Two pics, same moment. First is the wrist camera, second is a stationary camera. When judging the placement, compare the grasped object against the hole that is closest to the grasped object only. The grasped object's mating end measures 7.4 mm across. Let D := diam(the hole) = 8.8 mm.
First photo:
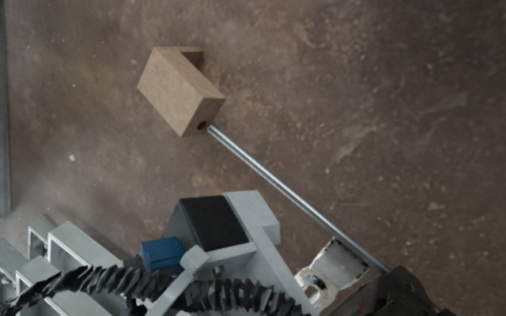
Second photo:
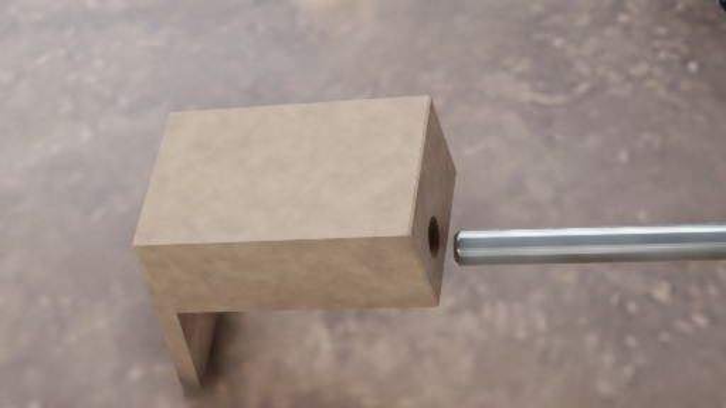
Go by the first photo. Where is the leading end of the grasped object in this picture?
(209, 126)
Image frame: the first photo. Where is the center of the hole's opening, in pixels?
(202, 125)
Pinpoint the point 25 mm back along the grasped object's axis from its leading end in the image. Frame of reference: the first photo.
(234, 147)
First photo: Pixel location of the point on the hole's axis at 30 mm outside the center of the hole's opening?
(227, 153)
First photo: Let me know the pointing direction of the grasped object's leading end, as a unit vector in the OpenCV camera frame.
[-0.75, -0.61, 0.24]
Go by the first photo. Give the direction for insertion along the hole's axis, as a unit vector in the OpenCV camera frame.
[-0.66, -0.69, 0.31]
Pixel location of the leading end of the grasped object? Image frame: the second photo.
(454, 248)
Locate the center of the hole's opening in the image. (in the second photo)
(434, 237)
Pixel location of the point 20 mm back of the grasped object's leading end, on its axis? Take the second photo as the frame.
(553, 245)
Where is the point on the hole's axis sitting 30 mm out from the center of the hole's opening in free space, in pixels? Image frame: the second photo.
(583, 232)
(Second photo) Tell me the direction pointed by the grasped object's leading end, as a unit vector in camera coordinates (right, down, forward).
[-0.99, 0.03, 0.15]
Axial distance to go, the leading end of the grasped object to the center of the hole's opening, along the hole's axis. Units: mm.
3 mm
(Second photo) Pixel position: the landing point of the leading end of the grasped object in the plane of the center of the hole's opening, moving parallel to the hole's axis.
(440, 248)
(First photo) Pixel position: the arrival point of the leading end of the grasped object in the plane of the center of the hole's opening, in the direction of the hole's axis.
(207, 124)
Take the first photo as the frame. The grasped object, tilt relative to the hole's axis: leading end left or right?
left
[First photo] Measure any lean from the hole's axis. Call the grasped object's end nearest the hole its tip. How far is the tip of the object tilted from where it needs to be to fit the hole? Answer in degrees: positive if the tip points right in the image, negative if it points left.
-7°
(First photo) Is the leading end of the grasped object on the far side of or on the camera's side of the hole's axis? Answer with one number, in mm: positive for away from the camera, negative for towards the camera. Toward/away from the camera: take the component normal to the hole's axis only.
4
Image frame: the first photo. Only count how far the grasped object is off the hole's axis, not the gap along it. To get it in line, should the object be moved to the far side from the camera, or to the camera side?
To the camera side, 4 mm.
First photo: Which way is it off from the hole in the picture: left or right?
Right
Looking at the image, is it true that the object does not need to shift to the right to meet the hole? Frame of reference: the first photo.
Yes
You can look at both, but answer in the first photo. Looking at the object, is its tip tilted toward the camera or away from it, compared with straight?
toward
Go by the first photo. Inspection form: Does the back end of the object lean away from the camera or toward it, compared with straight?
The back end leans 4° away from the camera.
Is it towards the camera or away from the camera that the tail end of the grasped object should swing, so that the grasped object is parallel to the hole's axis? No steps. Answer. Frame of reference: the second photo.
towards
